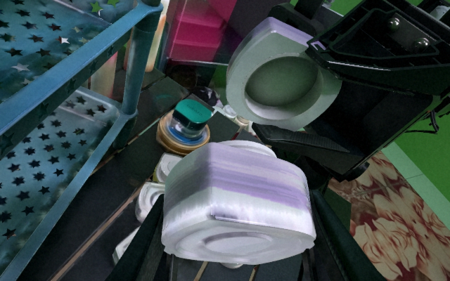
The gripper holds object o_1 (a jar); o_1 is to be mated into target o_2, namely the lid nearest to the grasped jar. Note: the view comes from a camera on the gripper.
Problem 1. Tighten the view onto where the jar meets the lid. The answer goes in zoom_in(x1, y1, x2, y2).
zoom_in(100, 0, 380, 280)
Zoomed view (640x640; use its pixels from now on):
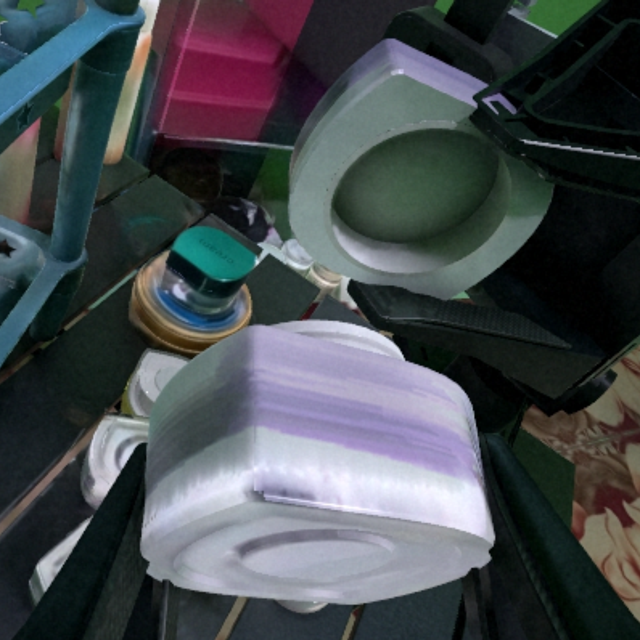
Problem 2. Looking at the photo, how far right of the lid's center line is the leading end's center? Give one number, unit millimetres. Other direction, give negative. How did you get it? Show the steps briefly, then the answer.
Leading end at (308, 377), lid at (419, 209)
Gap along the axis ≈ 36.8 mm
Pushed straight in, it lands at (302, 245)
Its miss has a component of 121.1 px left
Scale that way ≈ 4.62 px/mm
Offset = 121.1 / 4.62 = 26.2 mm
Answer: -26.2
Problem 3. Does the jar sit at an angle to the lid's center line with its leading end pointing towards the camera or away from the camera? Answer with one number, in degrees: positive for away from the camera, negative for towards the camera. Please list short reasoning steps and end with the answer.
Leading end at (308, 377)
30 mm back along its center line: (316, 543)
If it were straight, that would be at (315, 536)
The difference has a component of 8.3 px away from the camera
At about 2.77 px/mm, that's 8.3 / 2.77 = 3.0 mm
Its back end leans asin(3.0 / 30) = 6° that way, so its leading end points towards the camera
Answer: -6
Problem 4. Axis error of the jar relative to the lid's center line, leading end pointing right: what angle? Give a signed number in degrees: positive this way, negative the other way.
1
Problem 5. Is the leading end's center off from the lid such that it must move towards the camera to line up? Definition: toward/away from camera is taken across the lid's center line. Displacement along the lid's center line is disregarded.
yes
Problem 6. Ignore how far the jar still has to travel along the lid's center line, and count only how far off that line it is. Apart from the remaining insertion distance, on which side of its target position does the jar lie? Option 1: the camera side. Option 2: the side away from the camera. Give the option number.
2
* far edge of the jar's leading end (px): (322, 420)
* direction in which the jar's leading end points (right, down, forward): [-0.02, -0.81, 0.59]
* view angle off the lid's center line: 39°
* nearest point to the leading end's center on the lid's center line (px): (453, 341)
